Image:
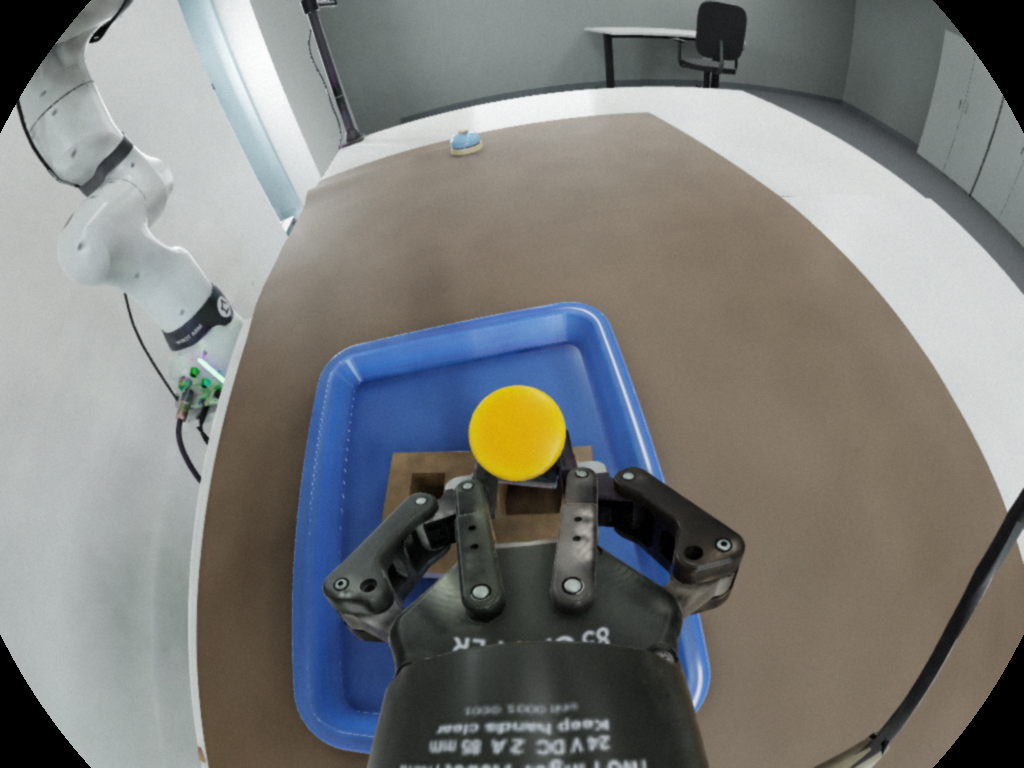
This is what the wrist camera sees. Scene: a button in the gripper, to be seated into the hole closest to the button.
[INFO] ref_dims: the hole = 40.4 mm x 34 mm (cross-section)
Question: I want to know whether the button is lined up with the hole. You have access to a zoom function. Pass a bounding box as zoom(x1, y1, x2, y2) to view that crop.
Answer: zoom(410, 300, 670, 560)
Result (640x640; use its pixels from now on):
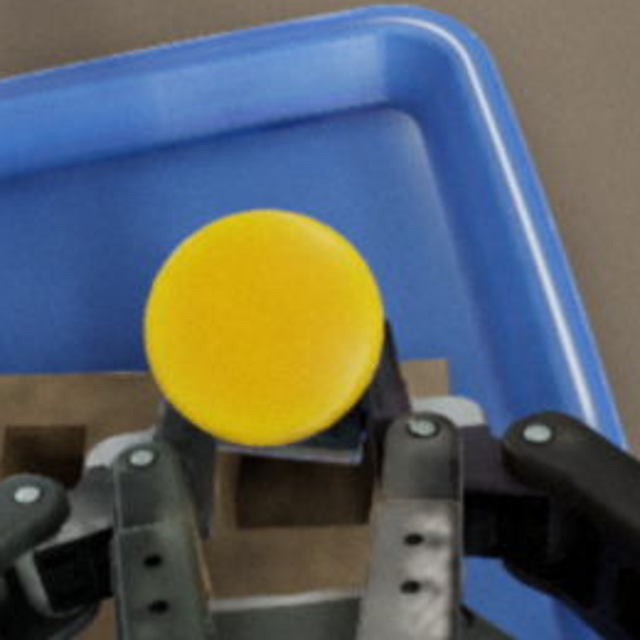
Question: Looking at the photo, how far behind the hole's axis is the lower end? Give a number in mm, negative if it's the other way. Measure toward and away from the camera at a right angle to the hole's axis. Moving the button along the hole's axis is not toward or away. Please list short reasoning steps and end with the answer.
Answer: Lower end at [297, 399], hole at [296, 463]
Gap along the axis ≈ 27.5 mm
Pushed straight in, it lands at [308, 441]
Its miss has a component of 17.8 px away from the viewer
Scale that way ≈ 3.61 px/mm
Offset = 17.8 / 3.61 = 4.9 mm
So: 4.9
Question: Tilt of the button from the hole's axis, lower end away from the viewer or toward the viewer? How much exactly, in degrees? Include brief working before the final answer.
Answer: If it were straight, the button would be seen about 24° from end-on
It's seen about 10° from end-on
Its top leans 24 - 10 = 14° toward the viewer, so its lower end points away from the viewer
So: 14° away
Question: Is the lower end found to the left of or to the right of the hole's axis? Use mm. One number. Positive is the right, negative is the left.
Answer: 4.5
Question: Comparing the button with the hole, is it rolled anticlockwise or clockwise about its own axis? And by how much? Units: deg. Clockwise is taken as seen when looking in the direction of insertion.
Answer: 7° clockwise
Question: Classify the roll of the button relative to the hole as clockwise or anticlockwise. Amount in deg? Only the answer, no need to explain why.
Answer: 7° clockwise
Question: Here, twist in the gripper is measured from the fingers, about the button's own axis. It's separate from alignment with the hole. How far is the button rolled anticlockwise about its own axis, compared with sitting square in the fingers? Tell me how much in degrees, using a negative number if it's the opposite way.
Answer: -13
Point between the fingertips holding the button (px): [285, 368]
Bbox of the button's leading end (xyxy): [215, 334, 377, 466]
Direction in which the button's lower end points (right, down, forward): [0.12, 0.35, 0.93]
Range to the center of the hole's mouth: 24.8 cm
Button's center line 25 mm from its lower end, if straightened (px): [284, 351]
